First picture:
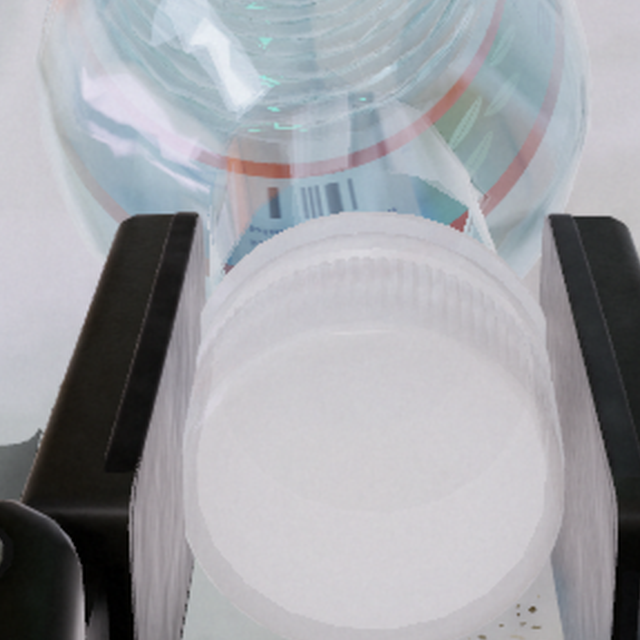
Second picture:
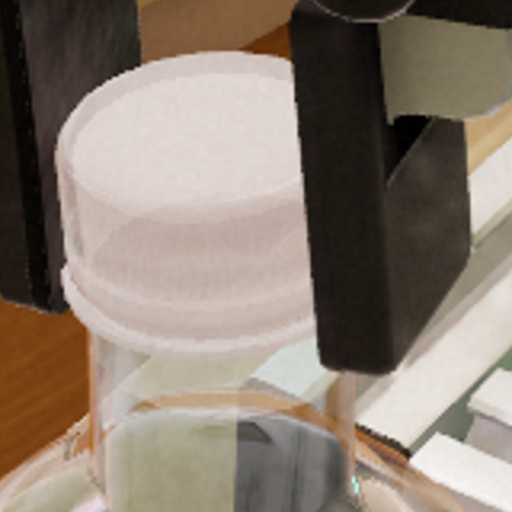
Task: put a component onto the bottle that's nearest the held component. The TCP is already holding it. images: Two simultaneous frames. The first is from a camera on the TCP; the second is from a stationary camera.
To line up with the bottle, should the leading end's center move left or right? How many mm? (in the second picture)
right, 0.4 mm
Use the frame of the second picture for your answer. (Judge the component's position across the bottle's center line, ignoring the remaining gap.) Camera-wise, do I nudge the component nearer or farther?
farther
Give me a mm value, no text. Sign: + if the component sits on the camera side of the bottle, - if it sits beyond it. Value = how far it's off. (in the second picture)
1.5
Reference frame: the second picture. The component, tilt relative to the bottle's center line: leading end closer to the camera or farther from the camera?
closer
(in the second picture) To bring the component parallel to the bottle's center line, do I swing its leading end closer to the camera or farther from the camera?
farther
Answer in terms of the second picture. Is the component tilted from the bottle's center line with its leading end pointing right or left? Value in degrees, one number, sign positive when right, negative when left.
6.1
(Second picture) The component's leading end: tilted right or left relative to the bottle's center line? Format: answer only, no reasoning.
right
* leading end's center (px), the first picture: [372, 378]
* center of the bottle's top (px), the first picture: [358, 304]
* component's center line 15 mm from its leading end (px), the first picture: [370, 501]
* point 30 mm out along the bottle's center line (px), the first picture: [407, 546]
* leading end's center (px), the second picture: [221, 267]
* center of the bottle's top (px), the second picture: [224, 332]
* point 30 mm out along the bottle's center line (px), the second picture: [231, 61]
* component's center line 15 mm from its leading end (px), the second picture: [206, 126]
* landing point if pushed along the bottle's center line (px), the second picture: [219, 342]
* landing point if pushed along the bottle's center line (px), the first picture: [361, 321]
